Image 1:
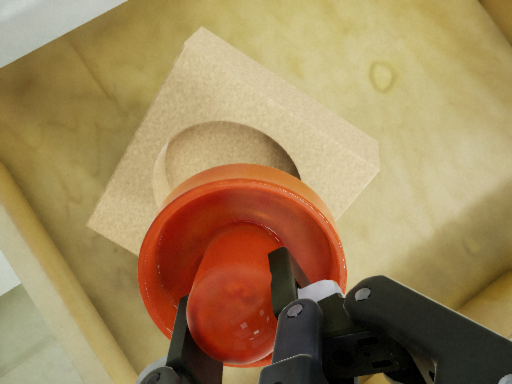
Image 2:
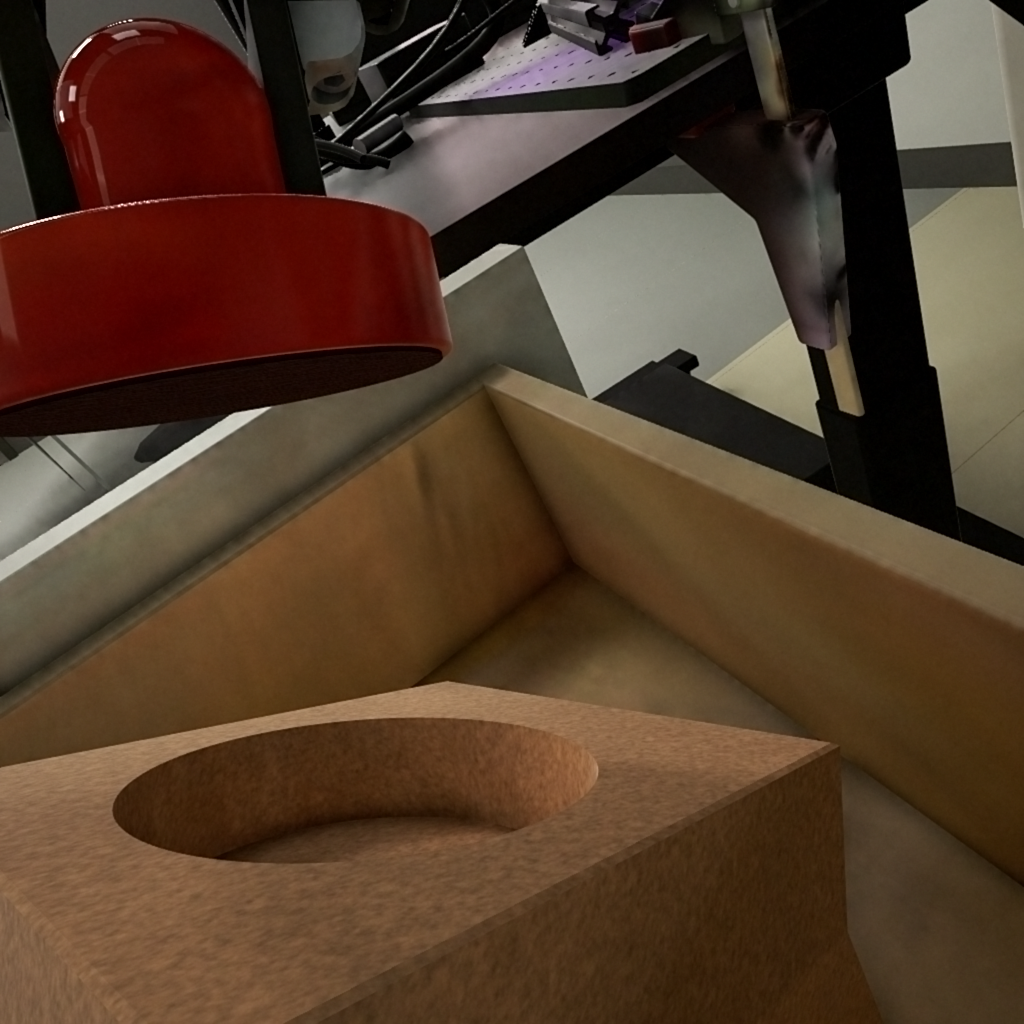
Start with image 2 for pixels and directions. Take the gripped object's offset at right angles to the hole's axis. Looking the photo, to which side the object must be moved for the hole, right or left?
Right
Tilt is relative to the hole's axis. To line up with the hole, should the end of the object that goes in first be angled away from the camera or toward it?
toward
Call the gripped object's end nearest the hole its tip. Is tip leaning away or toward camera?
away
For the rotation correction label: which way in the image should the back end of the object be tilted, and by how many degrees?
Right, 11°
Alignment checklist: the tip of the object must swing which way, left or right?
left
